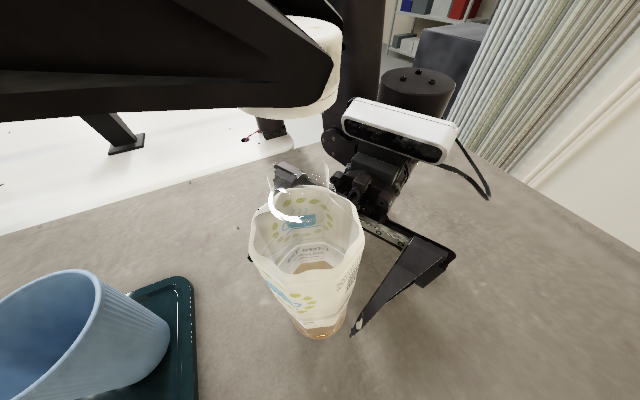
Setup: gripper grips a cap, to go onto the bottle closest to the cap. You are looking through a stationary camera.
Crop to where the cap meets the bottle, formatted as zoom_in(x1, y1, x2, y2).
zoom_in(210, 40, 430, 260)
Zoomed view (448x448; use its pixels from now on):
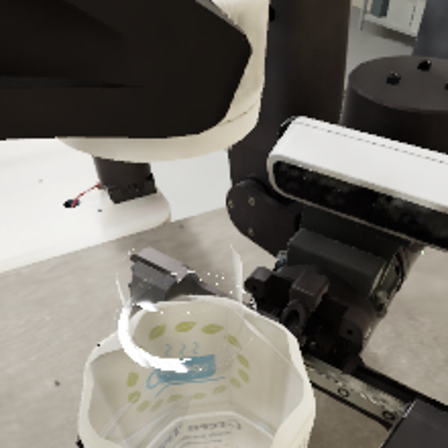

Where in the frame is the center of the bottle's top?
(179, 268)

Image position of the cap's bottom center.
(154, 109)

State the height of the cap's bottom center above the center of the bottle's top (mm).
29

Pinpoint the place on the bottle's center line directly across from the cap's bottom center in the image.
(157, 111)

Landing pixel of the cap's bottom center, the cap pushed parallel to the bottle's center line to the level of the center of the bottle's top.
(176, 266)

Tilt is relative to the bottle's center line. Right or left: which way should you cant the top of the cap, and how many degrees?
Left, 2.8 degrees

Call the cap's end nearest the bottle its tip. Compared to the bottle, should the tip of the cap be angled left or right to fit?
Right.

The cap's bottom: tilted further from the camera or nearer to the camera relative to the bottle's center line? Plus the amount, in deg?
1.8 degrees further

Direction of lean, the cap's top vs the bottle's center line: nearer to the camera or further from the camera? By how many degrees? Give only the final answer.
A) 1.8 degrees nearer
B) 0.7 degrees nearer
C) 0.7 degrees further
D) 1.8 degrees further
A

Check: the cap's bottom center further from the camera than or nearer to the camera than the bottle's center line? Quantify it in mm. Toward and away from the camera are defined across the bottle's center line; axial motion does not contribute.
1 mm further

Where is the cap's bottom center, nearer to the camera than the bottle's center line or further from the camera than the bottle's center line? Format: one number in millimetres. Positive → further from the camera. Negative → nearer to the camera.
1
